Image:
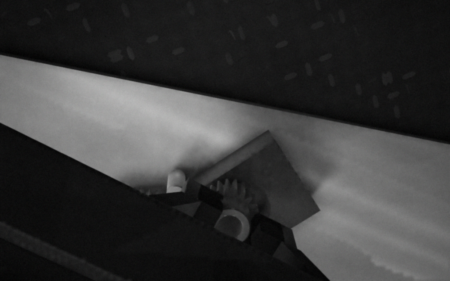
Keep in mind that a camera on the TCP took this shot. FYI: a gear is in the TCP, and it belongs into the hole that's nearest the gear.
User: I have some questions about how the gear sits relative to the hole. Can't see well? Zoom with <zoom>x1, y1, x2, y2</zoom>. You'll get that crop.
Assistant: <zoom>160, 121, 320, 281</zoom>
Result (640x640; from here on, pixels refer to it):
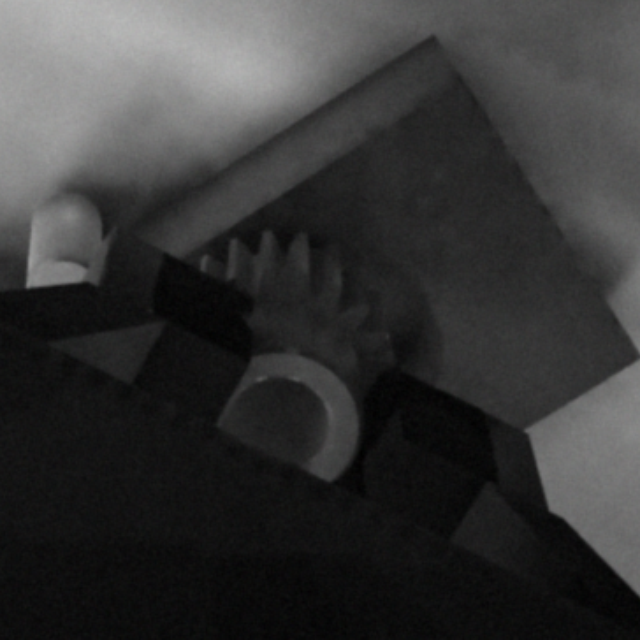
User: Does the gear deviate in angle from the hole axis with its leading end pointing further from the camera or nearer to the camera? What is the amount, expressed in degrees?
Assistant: Further, 2°
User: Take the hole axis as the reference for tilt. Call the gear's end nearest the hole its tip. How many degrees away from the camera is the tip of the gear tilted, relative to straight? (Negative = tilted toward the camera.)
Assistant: 2°
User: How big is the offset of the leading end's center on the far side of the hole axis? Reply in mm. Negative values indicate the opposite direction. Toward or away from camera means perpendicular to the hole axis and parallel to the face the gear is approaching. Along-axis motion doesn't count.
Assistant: -5.0
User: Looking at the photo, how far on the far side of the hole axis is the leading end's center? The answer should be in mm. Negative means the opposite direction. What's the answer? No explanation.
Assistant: -5.0
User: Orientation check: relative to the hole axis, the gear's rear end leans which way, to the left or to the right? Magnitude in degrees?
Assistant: Left, 5°
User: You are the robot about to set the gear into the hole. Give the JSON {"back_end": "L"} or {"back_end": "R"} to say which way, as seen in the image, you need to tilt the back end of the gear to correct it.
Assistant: {"back_end": "R"}
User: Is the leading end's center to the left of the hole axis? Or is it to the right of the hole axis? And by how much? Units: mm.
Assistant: Left, 4.5 mm
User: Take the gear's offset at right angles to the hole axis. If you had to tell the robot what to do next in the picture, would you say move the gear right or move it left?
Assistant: I'd say move it right.
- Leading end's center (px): x=278, y=334
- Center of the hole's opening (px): x=328, y=355
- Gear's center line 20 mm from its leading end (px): x=278, y=424
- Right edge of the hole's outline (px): x=441, y=327
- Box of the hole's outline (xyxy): [213, 247, 442, 459]
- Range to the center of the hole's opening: 19.3 cm
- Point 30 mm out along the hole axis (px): x=369, y=502
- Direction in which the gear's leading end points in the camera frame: [0.01, -0.28, 0.96]
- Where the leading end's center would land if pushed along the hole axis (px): x=276, y=323
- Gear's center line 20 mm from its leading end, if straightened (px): x=299, y=426
